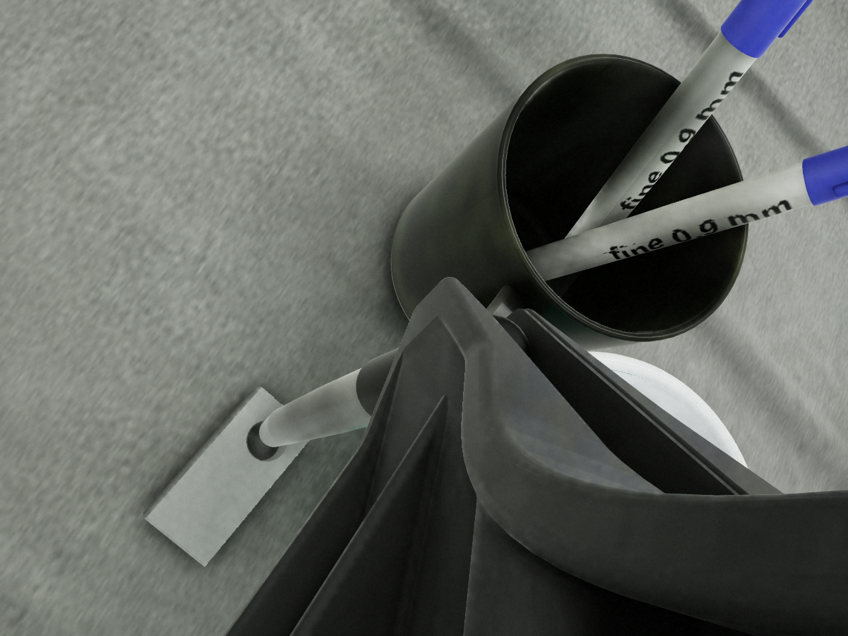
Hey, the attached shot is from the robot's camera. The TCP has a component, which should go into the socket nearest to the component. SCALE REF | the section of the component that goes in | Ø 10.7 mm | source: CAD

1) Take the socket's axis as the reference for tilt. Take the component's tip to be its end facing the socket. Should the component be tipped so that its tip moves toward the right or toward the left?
Its tip should move toward the right.
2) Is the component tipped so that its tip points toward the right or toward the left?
Its tip points toward the left.
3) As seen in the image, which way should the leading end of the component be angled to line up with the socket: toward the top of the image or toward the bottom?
top
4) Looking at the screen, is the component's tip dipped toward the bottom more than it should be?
Yes
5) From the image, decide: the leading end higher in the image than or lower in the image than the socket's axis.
Higher
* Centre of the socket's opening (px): [267, 440]
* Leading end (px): [272, 433]
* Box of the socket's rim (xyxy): [246, 420, 287, 461]
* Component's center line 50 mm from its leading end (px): [313, 411]
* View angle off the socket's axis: 10 degrees
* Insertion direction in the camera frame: [-0.36, 0.15, 0.92]
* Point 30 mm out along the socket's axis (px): [284, 440]
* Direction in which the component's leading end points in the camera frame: [-0.40, 0.25, 0.88]
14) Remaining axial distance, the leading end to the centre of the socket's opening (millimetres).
Unclear when looking along the axis: probably 0 to 6 mm. A look from the side would help.
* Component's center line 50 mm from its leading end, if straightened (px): [305, 430]
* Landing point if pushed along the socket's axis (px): [270, 433]
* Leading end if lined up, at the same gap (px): [268, 440]
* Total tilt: 7 degrees
